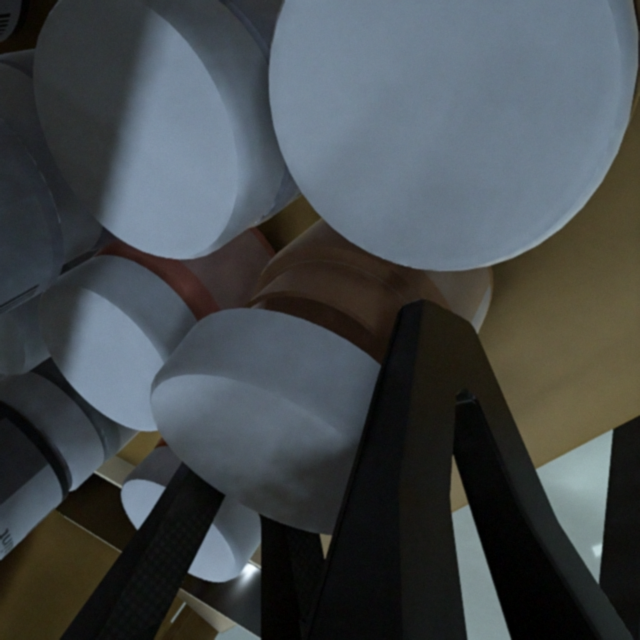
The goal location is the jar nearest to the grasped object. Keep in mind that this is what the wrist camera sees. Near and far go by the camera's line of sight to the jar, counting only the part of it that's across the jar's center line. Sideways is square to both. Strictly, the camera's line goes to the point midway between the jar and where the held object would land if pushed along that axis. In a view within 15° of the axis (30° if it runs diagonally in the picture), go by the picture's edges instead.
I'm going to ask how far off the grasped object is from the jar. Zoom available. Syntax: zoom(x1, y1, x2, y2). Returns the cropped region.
zoom(140, 160, 490, 510)
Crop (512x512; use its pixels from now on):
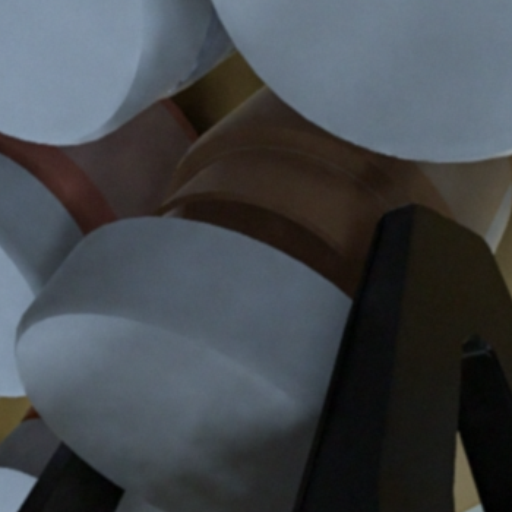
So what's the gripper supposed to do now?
Tilt the grasped object's rear end 9° left and 7° to the near side, pivoting on its leading end. Shift the grasped object 2 mm to the far side. Then push it straight on.
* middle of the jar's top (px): [256, 325]
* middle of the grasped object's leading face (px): [232, 351]
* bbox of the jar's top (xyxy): [129, 191, 402, 442]
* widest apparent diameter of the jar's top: 310 px
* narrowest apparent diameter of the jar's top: 206 px
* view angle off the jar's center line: 49°
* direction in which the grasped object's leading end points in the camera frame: [0.38, -0.67, 0.64]
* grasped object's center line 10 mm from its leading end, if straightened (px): [190, 404]
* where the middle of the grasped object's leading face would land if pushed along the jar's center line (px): [260, 315]
